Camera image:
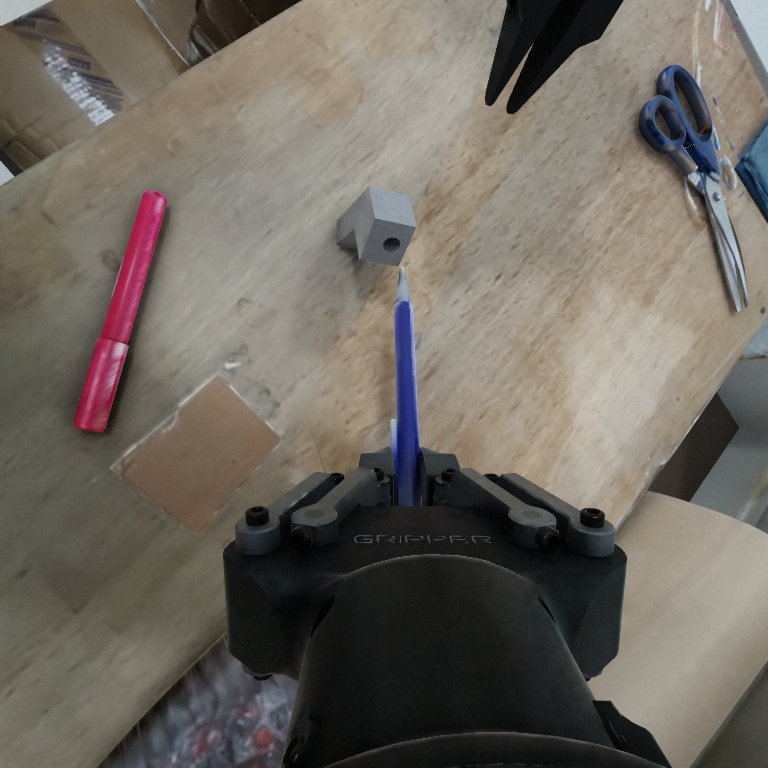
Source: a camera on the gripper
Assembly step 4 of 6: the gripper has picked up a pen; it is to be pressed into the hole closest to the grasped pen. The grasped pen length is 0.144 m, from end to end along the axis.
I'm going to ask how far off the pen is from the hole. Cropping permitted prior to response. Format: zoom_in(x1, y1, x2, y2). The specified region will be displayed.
zoom_in(320, 190, 470, 340)
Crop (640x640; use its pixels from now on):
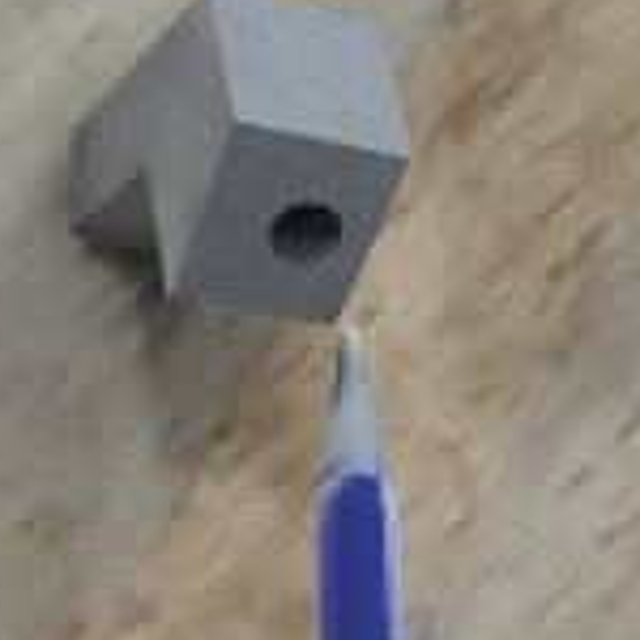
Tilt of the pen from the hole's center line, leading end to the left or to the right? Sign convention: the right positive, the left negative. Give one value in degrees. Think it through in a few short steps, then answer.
Leading end at [350, 331]
30 mm back along its center line: [357, 542]
If it were straight, that would be at [390, 508]
The difference has a component of 39.2 px to the left
At about 8.79 px/mm, that's 39.2 / 8.79 = 4.5 mm
Its rear end leans asin(4.5 / 30) = 9° that way, so its leading end points to the right
Answer: 9
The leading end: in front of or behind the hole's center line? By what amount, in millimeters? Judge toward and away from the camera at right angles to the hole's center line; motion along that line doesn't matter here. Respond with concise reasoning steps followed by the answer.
Leading end at [350, 331], hole at [305, 233]
Gap along the axis ≈ 25.3 mm
Pushed straight in, it lands at [320, 199]
Its miss has a component of 29.7 px toward the viewer
Scale that way ≈ 6.24 px/mm
Offset = 29.7 / 6.24 = 4.8 mm
Answer: in front, 4.8 mm
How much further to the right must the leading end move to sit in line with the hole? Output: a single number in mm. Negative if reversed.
-2.7
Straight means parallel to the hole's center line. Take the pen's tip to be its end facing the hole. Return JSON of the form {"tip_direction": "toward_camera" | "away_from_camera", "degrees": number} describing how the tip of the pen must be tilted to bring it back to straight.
{"tip_direction": "away_from_camera", "degrees": 10}
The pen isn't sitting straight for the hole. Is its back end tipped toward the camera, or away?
Away
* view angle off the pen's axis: 52°
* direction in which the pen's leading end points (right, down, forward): [-0.01, -0.91, 0.42]
